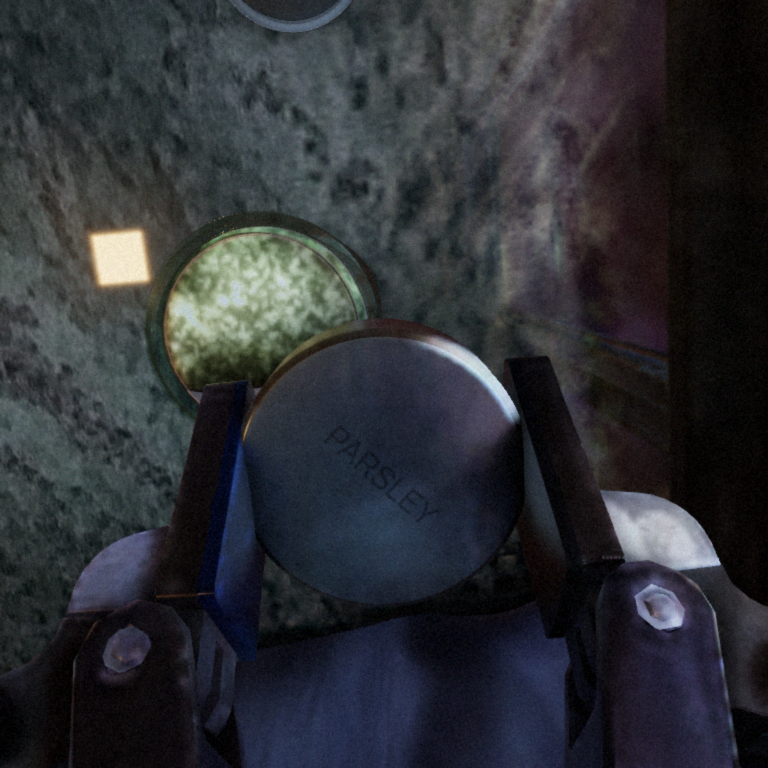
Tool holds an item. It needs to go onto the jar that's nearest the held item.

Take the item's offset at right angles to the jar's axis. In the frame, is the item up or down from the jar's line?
It's down from the line in the frame.
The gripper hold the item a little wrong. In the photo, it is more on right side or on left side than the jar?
Right side
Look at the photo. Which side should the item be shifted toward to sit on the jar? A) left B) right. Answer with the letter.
A
